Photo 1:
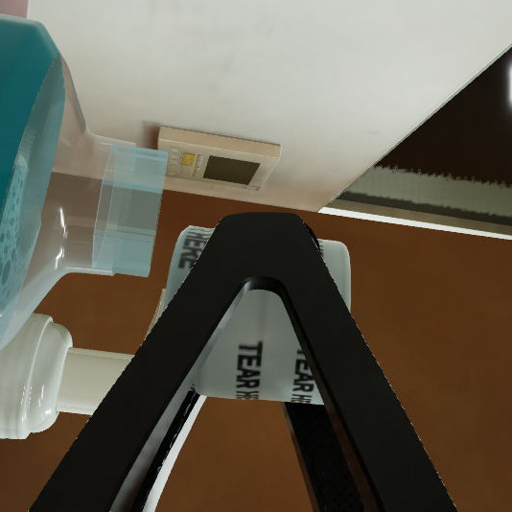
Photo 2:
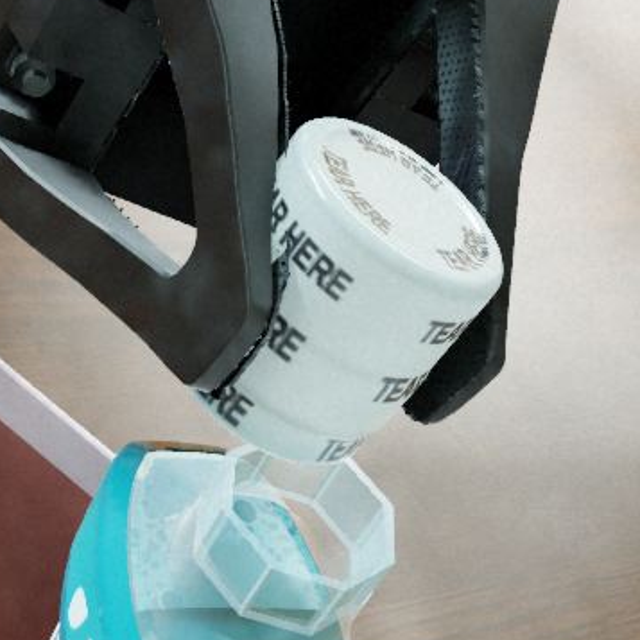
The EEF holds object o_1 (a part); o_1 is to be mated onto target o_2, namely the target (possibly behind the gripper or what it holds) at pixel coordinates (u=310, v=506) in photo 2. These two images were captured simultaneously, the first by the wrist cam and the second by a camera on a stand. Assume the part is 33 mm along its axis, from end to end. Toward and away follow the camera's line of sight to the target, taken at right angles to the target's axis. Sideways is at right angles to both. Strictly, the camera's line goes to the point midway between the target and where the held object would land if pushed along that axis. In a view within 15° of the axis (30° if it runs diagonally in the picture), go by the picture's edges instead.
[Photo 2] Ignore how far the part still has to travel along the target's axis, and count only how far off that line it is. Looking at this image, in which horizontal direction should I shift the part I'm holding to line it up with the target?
To the right.

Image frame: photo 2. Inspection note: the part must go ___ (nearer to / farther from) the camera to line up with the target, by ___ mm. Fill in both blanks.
Nearer to, 9.8 mm

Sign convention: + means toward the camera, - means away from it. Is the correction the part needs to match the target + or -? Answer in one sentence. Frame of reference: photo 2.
The correction is +.

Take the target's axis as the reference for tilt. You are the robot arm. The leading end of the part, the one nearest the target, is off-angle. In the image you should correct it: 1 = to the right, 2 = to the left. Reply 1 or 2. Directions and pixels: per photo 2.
1

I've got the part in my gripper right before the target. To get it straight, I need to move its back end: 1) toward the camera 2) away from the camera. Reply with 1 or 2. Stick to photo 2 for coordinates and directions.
1

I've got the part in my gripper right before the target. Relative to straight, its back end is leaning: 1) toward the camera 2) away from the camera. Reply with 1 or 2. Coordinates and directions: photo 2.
2
